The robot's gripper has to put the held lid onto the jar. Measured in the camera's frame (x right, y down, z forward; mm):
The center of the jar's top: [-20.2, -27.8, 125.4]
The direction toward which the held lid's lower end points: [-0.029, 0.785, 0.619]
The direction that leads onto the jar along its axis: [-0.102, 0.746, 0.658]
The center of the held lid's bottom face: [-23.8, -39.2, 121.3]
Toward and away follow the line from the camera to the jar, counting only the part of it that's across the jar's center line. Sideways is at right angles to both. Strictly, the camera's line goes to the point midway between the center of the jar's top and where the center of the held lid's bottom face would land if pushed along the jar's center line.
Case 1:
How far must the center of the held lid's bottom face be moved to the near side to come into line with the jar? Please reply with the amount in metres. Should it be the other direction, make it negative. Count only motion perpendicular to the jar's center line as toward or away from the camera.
0.0052
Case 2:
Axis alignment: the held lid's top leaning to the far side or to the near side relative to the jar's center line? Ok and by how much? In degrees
4° to the far side
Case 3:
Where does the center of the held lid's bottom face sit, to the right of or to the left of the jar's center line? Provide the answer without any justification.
Left
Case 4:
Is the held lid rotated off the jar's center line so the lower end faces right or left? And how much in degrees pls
4° right
